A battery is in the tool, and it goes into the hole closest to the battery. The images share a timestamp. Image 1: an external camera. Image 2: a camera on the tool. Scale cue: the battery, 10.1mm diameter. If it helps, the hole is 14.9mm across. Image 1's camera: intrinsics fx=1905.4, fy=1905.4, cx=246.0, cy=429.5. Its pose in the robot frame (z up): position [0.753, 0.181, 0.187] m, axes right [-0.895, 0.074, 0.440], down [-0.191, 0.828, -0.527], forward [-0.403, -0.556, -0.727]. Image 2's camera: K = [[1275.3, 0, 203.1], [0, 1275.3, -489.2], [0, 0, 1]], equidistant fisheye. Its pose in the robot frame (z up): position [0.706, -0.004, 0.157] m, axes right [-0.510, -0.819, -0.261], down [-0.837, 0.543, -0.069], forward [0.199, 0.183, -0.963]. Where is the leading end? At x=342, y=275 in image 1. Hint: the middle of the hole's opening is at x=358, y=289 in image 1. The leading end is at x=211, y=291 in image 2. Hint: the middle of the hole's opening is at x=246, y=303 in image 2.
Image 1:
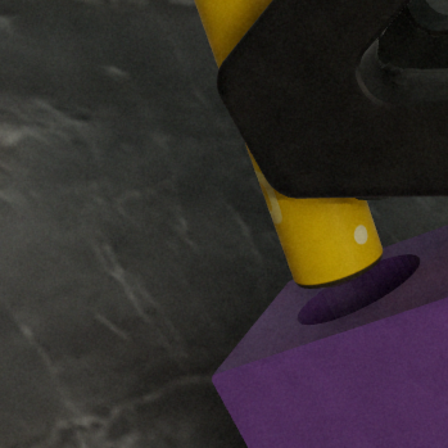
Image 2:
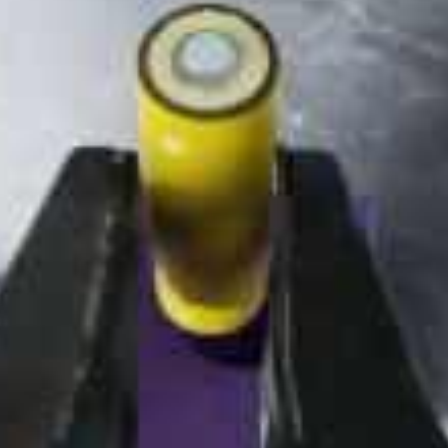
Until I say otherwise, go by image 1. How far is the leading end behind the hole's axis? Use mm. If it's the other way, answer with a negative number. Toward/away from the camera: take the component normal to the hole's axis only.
-3.2

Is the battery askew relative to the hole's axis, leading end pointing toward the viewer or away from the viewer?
away

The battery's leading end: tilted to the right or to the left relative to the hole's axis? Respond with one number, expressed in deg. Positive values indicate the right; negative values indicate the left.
-8

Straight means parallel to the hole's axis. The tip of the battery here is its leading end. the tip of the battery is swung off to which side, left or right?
left
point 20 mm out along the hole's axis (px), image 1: x=276, y=127
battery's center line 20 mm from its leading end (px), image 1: x=282, y=102
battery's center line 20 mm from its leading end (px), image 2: x=210, y=202
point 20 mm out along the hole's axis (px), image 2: x=248, y=190
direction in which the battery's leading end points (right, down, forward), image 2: [0.01, 0.84, 0.53]
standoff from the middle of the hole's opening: 3.1 mm
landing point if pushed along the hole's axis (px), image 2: x=212, y=307
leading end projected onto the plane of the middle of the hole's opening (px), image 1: x=354, y=300

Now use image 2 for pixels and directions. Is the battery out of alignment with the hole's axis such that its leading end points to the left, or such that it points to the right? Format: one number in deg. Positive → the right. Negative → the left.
0
